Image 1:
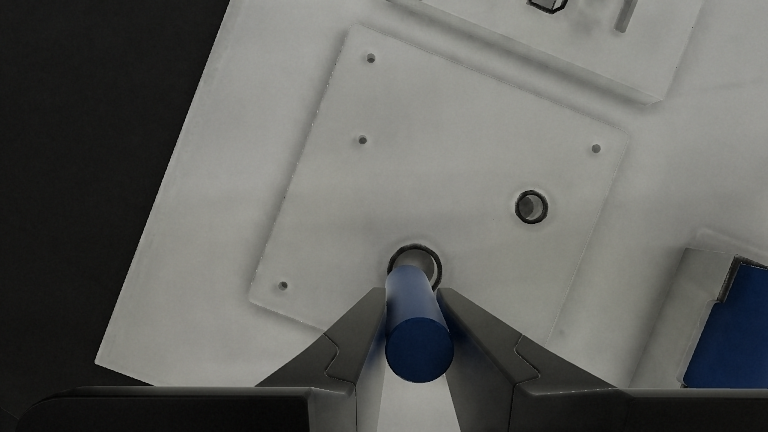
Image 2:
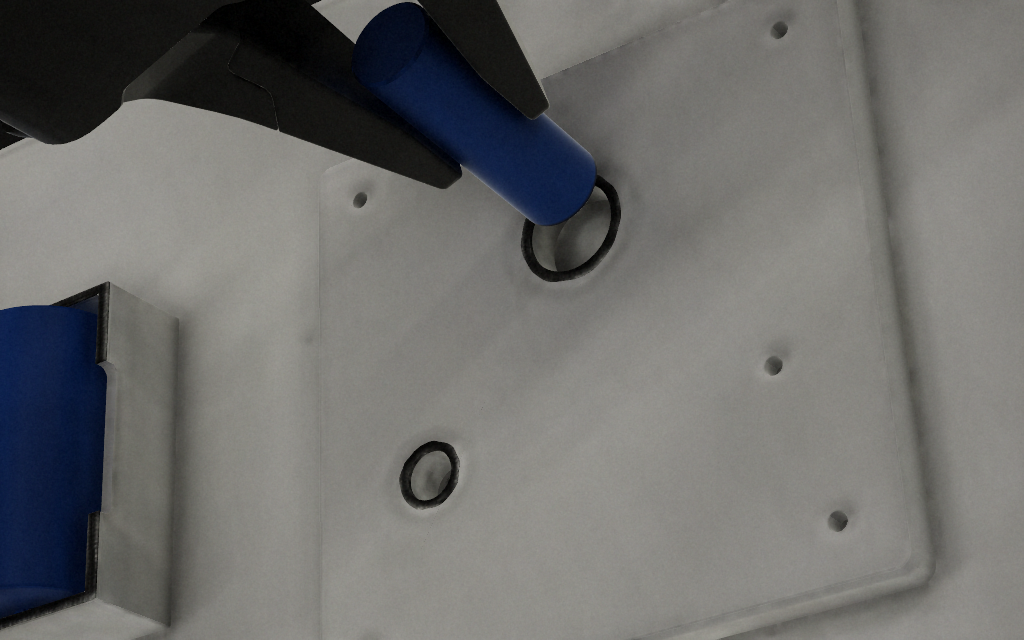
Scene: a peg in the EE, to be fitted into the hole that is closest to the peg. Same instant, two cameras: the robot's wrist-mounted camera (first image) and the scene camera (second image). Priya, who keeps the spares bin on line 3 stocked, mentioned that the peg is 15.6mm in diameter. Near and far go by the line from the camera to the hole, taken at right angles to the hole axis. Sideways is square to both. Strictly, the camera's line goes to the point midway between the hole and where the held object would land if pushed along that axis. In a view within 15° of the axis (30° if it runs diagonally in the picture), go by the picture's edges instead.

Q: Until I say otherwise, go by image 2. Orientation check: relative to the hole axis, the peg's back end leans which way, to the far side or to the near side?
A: far side
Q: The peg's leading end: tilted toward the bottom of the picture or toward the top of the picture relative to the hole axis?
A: down
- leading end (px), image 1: (407, 285)
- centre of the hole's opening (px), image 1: (415, 271)
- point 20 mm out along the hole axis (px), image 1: (421, 283)
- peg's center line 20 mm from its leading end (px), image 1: (410, 305)
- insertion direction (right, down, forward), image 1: [-0.02, -0.03, 1.00]
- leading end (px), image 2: (561, 187)
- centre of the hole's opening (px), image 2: (569, 226)
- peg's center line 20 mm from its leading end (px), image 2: (494, 131)
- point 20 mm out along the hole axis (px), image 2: (504, 180)
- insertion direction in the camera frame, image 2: [0.57, 0.36, 0.74]
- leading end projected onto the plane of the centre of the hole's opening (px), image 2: (576, 199)
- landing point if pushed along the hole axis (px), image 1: (405, 282)
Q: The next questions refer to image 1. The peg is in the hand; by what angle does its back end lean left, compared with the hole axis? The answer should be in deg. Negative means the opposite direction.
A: 1
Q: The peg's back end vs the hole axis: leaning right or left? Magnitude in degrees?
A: 1° left
